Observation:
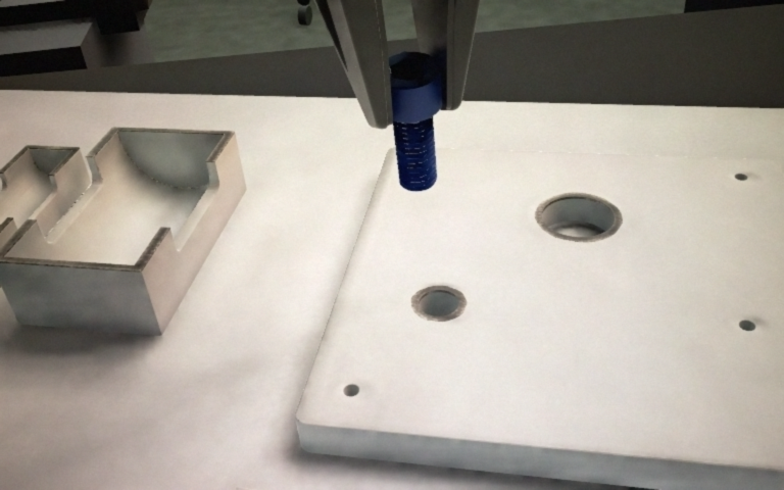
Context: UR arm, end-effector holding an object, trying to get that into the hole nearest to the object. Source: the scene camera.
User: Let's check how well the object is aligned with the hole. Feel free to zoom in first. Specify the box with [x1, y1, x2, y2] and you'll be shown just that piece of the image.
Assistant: [140, 0, 570, 430]
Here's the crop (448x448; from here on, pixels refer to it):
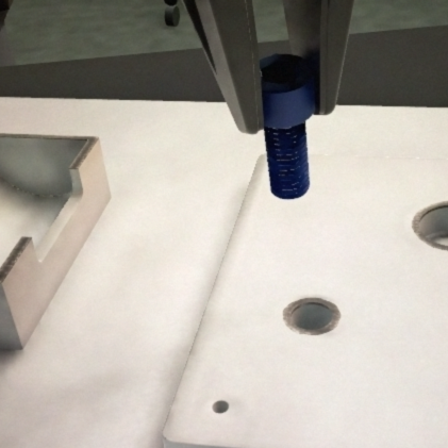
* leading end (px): x=290, y=188
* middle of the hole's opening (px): x=311, y=315
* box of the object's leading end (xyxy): [270, 175, 310, 201]
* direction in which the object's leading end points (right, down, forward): [0.09, 0.69, 0.72]
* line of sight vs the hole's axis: 49°
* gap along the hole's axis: 31.7 mm
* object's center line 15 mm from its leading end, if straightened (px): x=286, y=122
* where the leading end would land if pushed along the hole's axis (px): x=297, y=306
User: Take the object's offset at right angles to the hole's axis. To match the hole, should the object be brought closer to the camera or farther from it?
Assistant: Closer
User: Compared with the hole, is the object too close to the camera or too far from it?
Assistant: Too far
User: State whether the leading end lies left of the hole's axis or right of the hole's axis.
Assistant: left
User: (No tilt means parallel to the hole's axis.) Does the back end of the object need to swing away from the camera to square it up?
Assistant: Yes
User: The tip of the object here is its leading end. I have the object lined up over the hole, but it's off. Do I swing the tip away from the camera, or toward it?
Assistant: Toward the camera.
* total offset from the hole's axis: 4.6 mm
